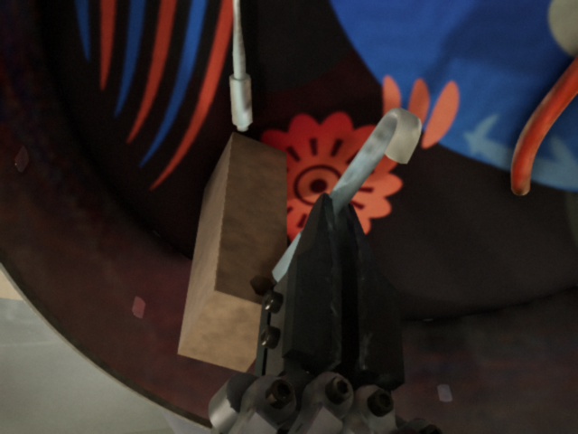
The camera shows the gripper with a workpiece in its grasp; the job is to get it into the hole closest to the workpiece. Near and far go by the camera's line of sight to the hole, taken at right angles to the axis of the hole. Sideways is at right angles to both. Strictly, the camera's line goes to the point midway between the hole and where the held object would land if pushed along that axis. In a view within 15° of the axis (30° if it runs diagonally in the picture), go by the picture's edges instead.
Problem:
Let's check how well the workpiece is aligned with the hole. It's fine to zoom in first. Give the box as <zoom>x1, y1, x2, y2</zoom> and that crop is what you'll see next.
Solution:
<zoom>200, 230, 310, 340</zoom>
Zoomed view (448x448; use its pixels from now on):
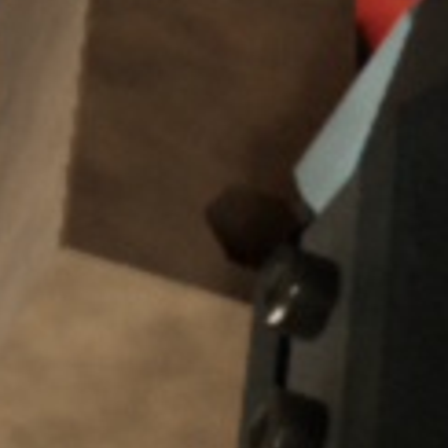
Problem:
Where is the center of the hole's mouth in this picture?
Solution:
x=258, y=230
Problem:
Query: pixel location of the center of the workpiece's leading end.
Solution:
x=318, y=222
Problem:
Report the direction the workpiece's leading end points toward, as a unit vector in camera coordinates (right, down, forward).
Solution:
[-0.46, 0.68, 0.57]
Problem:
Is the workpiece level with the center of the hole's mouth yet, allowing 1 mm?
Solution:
Yes
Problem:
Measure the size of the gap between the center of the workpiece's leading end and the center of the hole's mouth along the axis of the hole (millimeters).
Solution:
0.1
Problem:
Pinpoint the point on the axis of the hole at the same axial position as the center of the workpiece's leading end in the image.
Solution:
x=258, y=229
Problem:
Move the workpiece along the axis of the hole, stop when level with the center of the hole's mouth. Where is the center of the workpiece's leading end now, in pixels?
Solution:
x=317, y=223
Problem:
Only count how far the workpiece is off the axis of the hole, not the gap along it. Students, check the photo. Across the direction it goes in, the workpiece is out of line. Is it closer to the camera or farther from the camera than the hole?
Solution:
Farther
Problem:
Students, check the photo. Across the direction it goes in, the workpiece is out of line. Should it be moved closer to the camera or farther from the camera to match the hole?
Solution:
Closer
